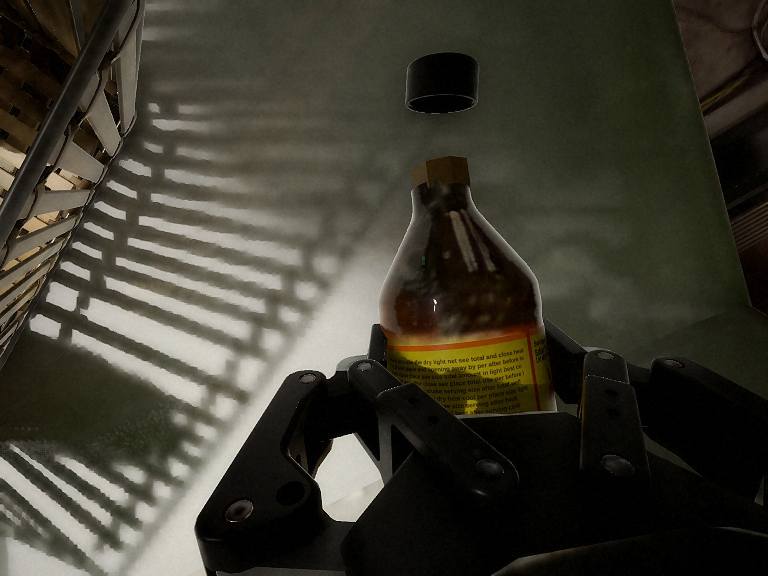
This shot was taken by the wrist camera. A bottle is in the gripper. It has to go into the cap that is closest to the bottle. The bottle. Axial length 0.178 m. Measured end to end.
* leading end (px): (439, 167)
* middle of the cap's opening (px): (440, 104)
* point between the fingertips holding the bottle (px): (455, 332)
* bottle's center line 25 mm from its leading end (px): (447, 221)
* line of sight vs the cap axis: 75°
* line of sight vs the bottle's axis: 71°
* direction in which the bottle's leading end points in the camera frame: [-0.14, -0.99, 0.03]
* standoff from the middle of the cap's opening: 26 mm
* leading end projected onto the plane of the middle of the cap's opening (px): (442, 104)
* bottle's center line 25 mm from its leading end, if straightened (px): (436, 223)
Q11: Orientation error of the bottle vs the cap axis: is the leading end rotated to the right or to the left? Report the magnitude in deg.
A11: 11° left
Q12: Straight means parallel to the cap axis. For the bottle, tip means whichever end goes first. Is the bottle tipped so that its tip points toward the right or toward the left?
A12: Its tip points toward the left.
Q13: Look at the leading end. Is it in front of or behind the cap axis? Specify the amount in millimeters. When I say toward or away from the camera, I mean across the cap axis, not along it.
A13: 0 mm
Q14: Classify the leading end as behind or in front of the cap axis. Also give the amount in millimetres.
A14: 0 mm
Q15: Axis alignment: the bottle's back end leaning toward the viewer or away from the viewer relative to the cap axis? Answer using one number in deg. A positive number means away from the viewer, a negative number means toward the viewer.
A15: -13
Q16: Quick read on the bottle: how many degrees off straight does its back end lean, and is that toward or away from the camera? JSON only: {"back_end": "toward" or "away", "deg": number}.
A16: {"back_end": "toward", "deg": 13}
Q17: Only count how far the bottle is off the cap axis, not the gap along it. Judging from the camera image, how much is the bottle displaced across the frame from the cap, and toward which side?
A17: 1 mm toward the right
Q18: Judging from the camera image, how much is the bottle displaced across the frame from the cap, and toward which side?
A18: 1 mm toward the right
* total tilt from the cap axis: 17°
